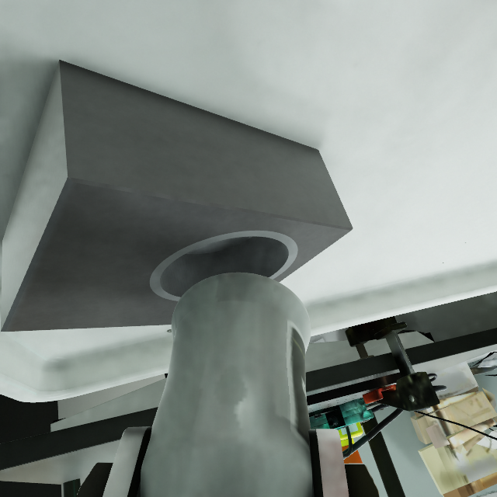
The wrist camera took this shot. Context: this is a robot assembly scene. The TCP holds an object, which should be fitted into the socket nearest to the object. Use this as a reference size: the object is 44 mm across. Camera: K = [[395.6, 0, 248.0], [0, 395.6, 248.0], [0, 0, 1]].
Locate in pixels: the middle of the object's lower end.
(241, 326)
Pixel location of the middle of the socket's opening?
(226, 271)
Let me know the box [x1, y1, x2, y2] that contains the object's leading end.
[173, 270, 310, 373]
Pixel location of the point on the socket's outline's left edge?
(161, 287)
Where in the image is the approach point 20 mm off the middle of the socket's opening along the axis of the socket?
(240, 325)
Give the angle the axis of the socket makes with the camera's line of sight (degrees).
66°
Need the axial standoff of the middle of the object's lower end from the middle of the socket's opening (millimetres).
20.6 mm
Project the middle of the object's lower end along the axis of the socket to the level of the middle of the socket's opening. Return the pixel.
(226, 270)
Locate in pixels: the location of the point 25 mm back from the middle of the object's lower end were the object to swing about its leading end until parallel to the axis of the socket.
(262, 407)
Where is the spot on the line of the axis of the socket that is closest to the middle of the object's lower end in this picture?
(240, 327)
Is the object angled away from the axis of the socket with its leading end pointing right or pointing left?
Right
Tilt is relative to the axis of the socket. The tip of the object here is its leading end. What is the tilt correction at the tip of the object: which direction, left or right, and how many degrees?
Left, 13°
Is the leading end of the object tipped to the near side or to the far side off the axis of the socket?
Far side
